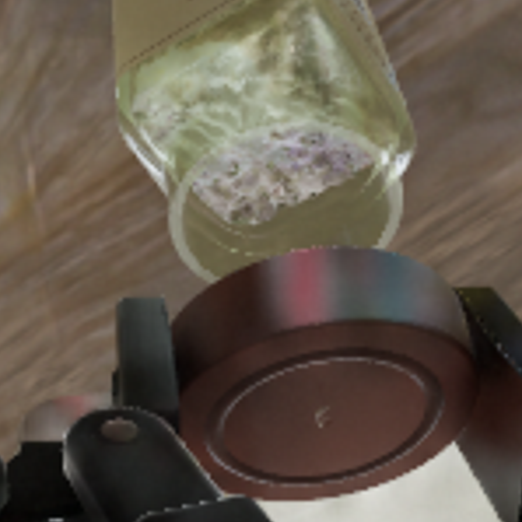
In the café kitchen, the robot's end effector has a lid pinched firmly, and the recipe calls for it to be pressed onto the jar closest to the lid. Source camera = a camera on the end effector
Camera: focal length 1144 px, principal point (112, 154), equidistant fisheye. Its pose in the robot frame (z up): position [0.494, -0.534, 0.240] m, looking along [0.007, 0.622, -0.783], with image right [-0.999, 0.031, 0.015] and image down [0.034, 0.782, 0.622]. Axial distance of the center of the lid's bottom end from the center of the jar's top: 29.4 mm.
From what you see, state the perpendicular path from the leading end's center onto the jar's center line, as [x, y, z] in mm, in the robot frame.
[-0.2, 0.1, 0.0]
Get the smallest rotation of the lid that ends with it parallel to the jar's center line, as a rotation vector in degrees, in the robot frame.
[5, 1, 0]
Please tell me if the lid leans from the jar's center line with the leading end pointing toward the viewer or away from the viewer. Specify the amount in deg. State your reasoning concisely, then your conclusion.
If it were straight, the lid would be seen about 49° from end-on
It's seen about 54° from end-on
Its back end leans 54 - 49 = 5° away from the viewer, so its leading end points toward the viewer
Answer: Toward, 5°
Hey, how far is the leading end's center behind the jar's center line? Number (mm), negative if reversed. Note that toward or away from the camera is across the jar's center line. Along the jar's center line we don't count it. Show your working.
Leading end at (312, 351), jar at (287, 215)
Gap along the axis ≈ 29.4 mm
Pushed straight on, it lands at (286, 215)
Its miss has a component of 0.6 px toward the viewer
Scale that way ≈ 4.54 px/mm
Offset = 0.6 / 4.54 = 0.1 mm
Answer: -0.1
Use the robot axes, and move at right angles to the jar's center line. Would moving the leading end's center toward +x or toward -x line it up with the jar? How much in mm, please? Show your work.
Move to the right ≈ 0.2 mm, along [-0.98, -0.21, 0.00]
Move away from the viewer ≈ 0.1 mm, along [-0.21, 0.98, 0.00]
x: 0.2 × -0.98 + 0.1 × -0.21 = -0.2 mm
Answer: -x, 0.2 mm
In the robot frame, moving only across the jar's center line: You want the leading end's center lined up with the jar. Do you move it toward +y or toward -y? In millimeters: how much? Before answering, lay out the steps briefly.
Move to the right ≈ 0.2 mm, along [-0.98, -0.21, 0.00]
Move away from the viewer ≈ 0.1 mm, along [-0.21, 0.98, 0.00]
y: 0.2 × -0.21 + 0.1 × 0.98 = 0.1 mm
Answer: +y, 0.1 mm
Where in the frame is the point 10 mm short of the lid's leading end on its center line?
(322, 408)
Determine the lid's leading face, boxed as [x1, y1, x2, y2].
[159, 245, 462, 436]
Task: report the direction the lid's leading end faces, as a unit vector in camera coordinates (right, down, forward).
[-0.03, -0.68, 0.73]
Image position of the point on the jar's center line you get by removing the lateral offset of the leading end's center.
(313, 351)
